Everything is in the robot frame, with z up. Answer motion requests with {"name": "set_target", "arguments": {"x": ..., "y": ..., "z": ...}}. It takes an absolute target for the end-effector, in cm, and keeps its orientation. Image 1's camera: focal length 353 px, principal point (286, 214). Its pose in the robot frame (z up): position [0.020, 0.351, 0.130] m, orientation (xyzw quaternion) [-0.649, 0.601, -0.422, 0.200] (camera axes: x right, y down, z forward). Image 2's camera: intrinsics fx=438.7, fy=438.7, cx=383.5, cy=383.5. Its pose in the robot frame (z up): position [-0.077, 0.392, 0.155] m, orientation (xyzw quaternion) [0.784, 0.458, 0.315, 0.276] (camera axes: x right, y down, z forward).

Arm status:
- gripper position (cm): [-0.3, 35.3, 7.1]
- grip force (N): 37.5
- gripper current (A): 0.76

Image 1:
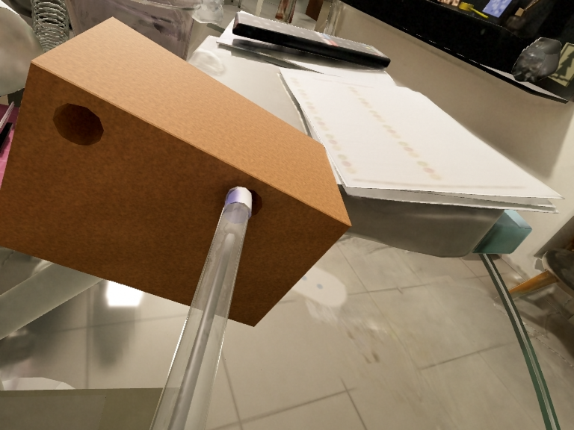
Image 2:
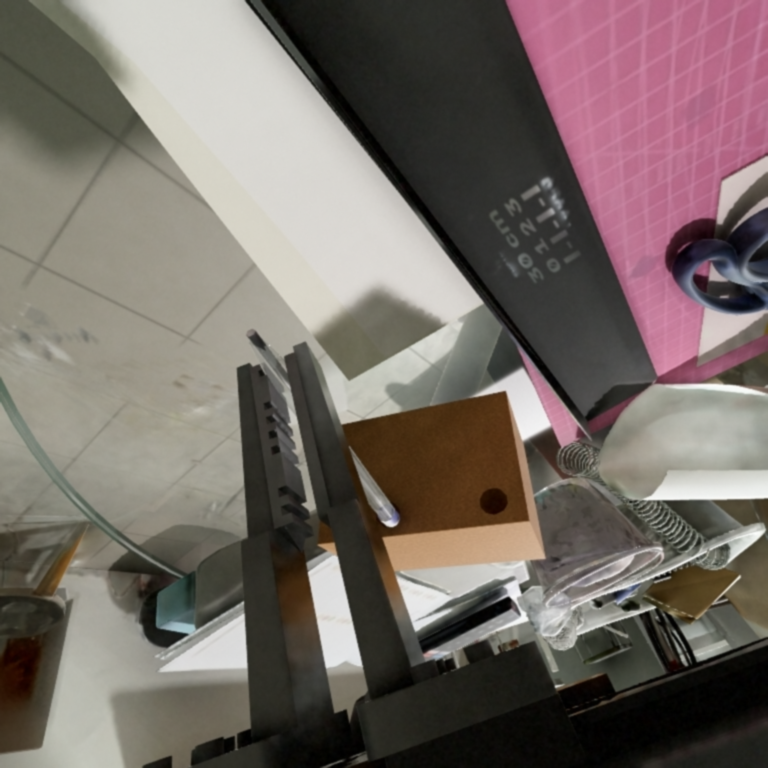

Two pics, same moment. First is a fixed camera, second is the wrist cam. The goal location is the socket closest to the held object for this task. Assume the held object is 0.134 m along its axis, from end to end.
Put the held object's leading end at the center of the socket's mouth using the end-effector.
{"name": "set_target", "arguments": {"x": 0.0, "y": 35.1, "z": 6.7}}
